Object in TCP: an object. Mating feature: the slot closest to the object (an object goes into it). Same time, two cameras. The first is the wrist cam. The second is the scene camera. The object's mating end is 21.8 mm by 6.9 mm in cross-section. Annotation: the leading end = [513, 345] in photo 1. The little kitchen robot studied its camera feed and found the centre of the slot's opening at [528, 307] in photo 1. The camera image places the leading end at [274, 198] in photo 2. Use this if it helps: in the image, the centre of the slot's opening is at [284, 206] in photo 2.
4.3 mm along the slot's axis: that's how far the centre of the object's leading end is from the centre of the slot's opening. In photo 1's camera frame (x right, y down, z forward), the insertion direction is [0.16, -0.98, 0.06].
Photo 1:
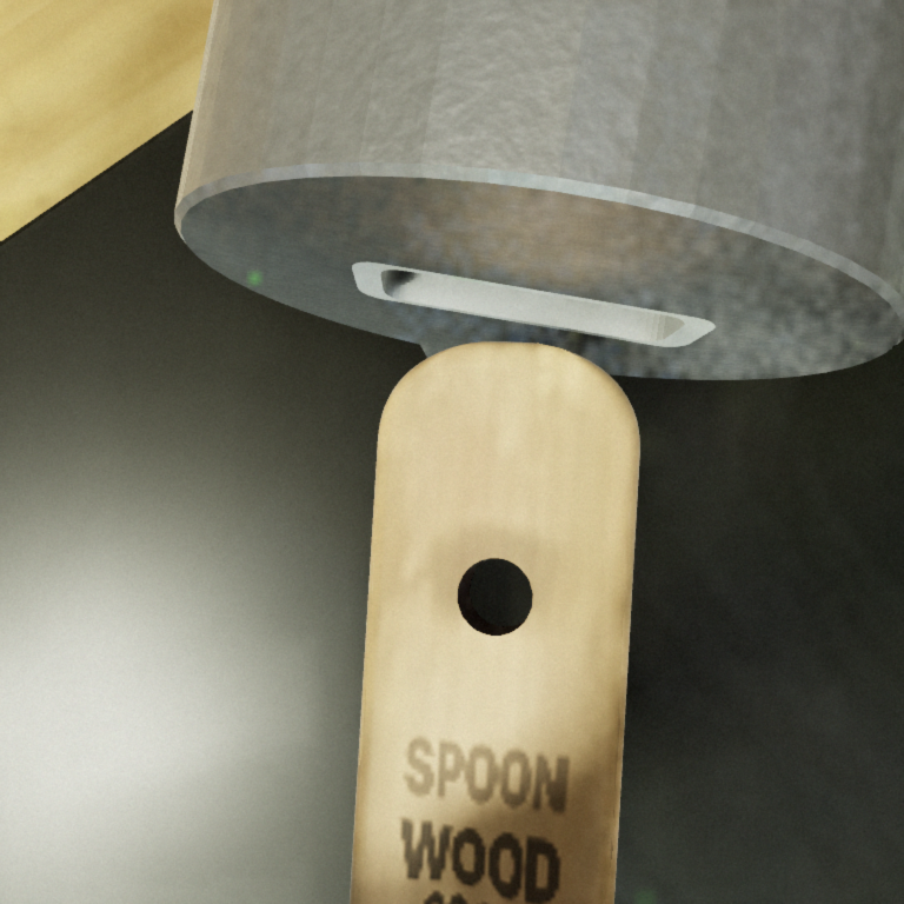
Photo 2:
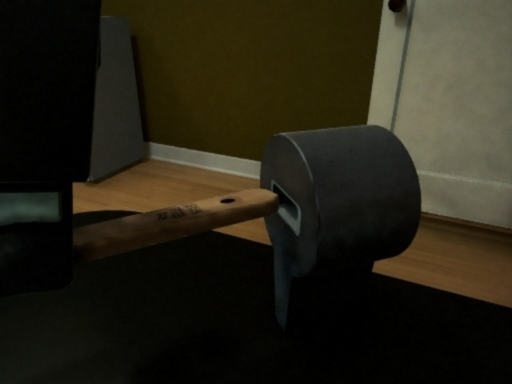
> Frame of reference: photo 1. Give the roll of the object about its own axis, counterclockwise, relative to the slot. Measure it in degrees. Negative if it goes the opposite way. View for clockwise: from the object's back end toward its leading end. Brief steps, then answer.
Across its leading end, its midline runs from [436, 343] to [593, 348]
Matched to the slot, that would run from [434, 340] to [592, 351]
So it's rolled about 12° counterclockwise
Answer: 12
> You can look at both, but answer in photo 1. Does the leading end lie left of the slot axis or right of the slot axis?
left
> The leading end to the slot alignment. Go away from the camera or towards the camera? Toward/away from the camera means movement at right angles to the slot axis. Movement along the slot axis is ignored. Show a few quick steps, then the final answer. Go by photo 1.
Photo 1: leading end at [513, 345], slot at [528, 307]
Photo 2: leading end at [274, 198], slot at [284, 206]
Let g be the gap along the axis, d the offset away from photo 1's camera, and s the offset to the right in photo 1
s ≈ -0.7 mm
In photo 1 it looks 3.3 mm out along the axis: 0.98 g + 0.22 d = 3.3
In photo 2 it looks -3.9 mm across the axis (down is positive): 0.9 d + 0.43 s = -3.9
Solving: g = 4.3 mm, d = -4.0 mm
Answer: away
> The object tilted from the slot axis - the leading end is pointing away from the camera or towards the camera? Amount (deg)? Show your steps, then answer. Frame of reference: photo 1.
Leading end at [513, 345]
30 mm back along its center line: [492, 702]
If it were straight, that would be at [456, 698]
The difference has a component of 1.0 px away from the camera
At about 2.31 px/mm, that's 1.0 / 2.31 = 0.4 mm
Its back end leans asin(0.4 / 30) = 1° that way, so its leading end points towards the camera
Answer: towards, 1°
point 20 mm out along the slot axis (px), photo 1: [492, 529]
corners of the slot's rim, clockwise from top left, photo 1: [379, 266], [692, 319], [657, 343], [384, 297]
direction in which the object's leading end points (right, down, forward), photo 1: [0.06, -1.00, 0.05]
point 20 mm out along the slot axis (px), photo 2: [240, 213]
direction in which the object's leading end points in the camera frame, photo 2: [0.90, -0.18, 0.39]
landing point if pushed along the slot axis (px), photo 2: [283, 196]
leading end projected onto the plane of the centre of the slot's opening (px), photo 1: [522, 296]
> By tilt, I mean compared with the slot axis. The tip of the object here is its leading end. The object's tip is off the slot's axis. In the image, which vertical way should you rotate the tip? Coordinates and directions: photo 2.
Down
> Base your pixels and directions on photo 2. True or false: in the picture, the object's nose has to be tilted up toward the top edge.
False
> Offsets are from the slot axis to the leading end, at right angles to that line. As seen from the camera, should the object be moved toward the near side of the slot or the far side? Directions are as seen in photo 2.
far
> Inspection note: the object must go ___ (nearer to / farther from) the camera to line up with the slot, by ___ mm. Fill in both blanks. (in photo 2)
Farther from, 1.0 mm
